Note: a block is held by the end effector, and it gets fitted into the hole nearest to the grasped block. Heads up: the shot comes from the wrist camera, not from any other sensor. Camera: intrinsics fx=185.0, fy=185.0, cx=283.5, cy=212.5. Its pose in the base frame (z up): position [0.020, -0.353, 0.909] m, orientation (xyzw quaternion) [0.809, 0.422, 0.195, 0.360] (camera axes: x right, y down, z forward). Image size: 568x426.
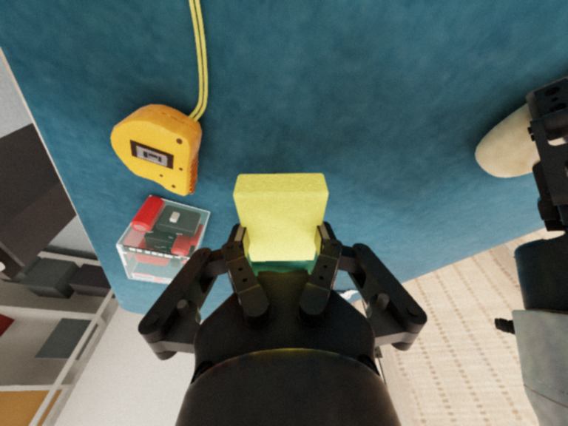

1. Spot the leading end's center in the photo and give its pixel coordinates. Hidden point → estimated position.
(282, 251)
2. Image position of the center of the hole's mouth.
(280, 270)
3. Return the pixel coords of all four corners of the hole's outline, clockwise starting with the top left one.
(251, 257), (308, 261), (311, 284), (249, 280)
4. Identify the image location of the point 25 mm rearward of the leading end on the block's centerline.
(282, 238)
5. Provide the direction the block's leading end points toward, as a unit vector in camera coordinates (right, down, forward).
[0.00, 0.69, 0.73]
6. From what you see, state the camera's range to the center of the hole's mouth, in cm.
23.4 cm
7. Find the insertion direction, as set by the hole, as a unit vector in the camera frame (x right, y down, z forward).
[-0.16, 0.66, 0.74]
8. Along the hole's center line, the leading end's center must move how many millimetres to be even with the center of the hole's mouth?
Can't tell exactly from this far: probably 18 to 42 mm. A closer look would help.
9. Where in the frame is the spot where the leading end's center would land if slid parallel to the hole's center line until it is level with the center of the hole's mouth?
(279, 261)
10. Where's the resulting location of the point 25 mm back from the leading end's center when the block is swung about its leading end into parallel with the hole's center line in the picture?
(285, 239)
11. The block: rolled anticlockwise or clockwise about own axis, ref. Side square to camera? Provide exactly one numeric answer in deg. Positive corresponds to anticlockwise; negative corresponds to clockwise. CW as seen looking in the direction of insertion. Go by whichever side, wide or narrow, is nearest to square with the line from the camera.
-0.4
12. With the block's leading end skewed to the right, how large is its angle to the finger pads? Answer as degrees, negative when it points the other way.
0.0
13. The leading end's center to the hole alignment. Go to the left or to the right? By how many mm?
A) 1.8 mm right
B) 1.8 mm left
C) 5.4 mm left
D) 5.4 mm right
D
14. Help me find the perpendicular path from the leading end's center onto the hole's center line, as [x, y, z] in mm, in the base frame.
[1.5, 1.5, 11.9]
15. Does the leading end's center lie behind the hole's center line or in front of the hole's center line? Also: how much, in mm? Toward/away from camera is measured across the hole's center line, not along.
Behind, 10.8 mm
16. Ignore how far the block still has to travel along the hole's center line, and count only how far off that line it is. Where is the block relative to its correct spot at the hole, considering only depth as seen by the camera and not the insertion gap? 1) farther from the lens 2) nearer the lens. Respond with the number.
1
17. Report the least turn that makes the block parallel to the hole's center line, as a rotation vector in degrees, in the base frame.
[1, 1, -9]
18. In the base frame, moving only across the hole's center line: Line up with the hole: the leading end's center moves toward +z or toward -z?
+z
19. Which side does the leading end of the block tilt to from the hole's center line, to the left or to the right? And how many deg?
Right, 9.6°
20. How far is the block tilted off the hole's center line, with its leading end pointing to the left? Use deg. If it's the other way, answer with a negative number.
-9.6
